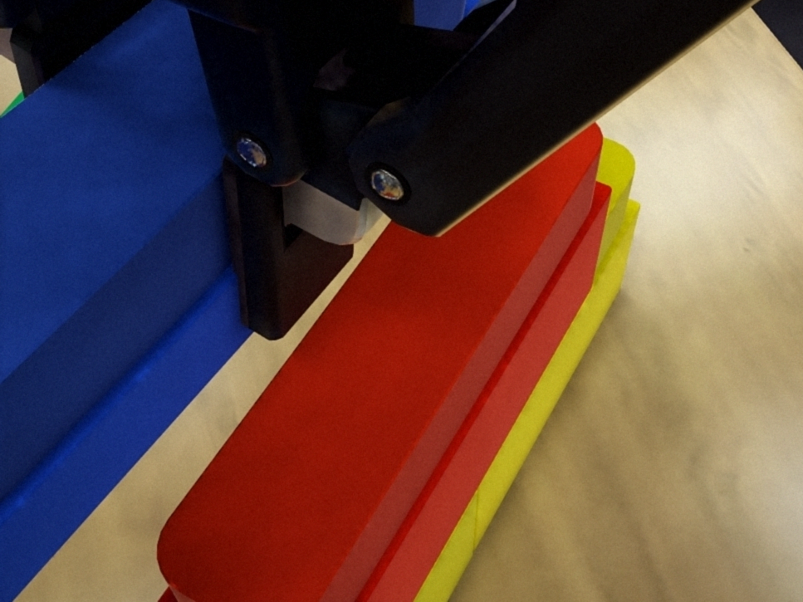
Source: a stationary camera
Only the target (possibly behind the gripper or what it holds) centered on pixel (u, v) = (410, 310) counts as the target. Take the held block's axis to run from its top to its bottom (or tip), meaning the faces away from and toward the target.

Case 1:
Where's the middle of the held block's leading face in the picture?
(207, 252)
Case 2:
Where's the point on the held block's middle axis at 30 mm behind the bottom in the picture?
(192, 126)
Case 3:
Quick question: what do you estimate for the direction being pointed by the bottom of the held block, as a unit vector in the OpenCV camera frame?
[-0.10, 0.58, 0.81]
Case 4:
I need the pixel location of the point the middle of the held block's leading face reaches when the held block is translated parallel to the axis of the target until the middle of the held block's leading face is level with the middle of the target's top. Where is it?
(225, 314)
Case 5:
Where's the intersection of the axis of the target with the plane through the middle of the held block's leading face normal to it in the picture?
(408, 248)
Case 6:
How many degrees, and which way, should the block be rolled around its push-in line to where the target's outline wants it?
3° counterclockwise.
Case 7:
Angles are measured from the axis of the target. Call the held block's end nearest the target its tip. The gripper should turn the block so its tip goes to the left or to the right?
So the tip goes to the right.
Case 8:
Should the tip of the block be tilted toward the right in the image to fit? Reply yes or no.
yes
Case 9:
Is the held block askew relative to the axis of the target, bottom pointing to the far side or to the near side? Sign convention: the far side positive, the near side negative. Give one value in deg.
2
